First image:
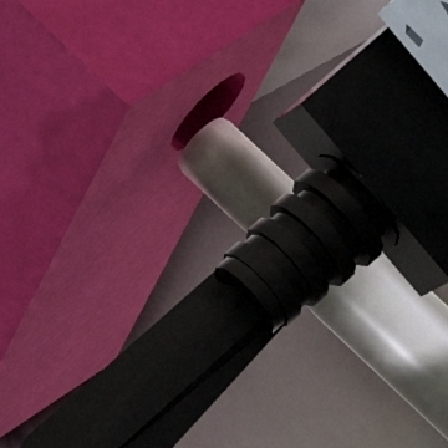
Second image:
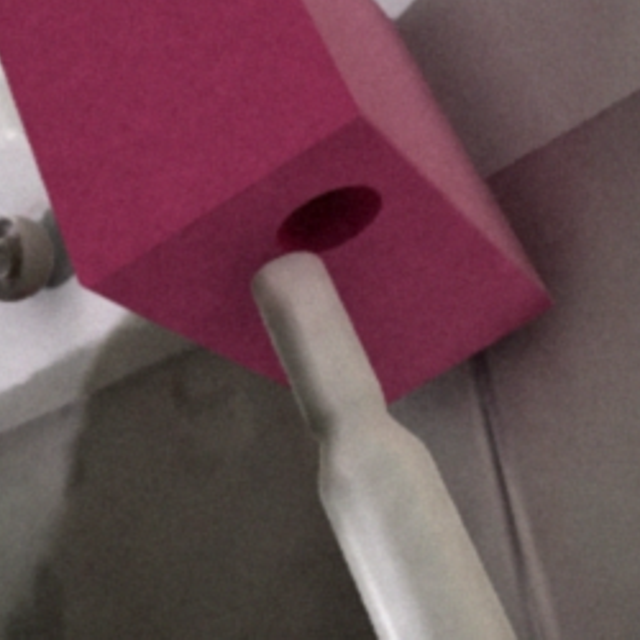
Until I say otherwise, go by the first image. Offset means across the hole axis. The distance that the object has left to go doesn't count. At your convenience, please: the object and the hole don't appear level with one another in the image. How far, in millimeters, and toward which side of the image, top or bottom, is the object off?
Toward the bottom, 2.4 mm
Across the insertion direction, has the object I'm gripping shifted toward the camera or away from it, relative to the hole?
It has shifted toward the camera.
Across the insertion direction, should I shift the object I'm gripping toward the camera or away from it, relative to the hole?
I should shift it away from the camera.
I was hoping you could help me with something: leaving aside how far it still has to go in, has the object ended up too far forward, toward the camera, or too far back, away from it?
forward
